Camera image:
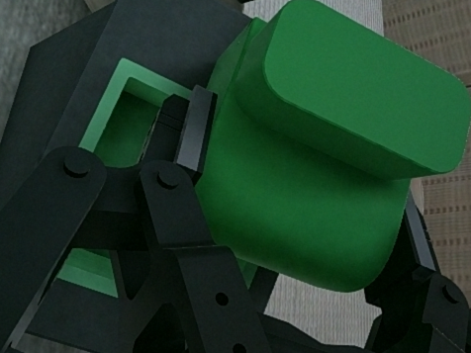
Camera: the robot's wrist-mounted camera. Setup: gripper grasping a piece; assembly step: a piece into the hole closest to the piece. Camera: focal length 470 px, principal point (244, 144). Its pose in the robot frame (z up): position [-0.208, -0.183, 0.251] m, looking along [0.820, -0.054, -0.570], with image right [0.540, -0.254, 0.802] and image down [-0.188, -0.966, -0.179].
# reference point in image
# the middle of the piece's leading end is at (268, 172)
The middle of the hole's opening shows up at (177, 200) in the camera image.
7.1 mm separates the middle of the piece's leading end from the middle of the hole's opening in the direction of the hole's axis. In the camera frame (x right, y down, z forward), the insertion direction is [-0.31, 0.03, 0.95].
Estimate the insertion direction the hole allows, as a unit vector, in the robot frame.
[0.61, 0.00, -0.79]

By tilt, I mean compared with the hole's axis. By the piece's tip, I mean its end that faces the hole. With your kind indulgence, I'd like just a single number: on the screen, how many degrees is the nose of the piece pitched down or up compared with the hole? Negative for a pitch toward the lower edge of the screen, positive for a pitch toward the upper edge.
-8°

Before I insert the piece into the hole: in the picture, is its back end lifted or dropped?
Lifted

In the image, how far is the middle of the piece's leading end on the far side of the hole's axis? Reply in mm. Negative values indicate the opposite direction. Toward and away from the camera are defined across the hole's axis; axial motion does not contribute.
28.1

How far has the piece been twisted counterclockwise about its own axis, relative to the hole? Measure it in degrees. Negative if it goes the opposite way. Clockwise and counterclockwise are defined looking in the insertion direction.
1

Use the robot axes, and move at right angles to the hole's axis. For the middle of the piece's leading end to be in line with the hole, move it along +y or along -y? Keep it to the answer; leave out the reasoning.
-y

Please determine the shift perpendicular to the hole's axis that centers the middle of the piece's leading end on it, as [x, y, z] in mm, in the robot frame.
[-25.7, -0.9, -19.6]

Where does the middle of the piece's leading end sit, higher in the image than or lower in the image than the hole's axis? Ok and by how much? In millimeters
16.0 mm higher

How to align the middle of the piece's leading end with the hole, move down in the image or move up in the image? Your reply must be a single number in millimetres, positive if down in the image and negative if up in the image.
16.0
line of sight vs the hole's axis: 11 degrees
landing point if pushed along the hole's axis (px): (261, 171)
